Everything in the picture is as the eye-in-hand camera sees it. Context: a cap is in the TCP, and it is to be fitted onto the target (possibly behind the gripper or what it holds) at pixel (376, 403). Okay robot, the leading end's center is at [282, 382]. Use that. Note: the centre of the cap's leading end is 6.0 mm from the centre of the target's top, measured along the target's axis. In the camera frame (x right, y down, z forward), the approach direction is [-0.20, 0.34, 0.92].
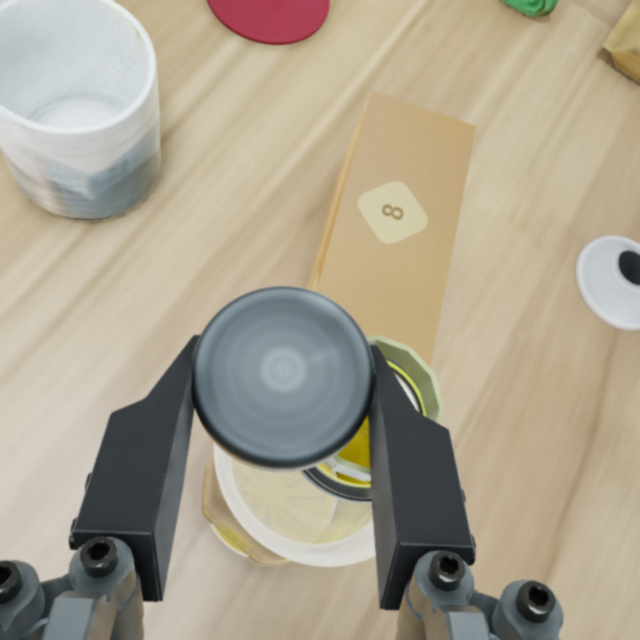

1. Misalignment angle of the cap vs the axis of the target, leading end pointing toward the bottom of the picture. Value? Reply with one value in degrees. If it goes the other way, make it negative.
-3
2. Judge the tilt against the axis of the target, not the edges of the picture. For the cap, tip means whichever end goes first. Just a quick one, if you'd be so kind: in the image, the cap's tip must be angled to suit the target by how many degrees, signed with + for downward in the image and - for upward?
+3°
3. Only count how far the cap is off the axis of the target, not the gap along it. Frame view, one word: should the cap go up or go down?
down
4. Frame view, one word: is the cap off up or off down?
up
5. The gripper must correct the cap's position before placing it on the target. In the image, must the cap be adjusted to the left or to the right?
To the right
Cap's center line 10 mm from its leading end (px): [283, 373]
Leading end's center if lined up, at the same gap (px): [383, 397]
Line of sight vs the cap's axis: 12°
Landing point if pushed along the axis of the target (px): [279, 388]
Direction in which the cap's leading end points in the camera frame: [-0.06, 0.29, 0.96]
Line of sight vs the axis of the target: 21°
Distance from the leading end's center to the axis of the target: 24.2 mm
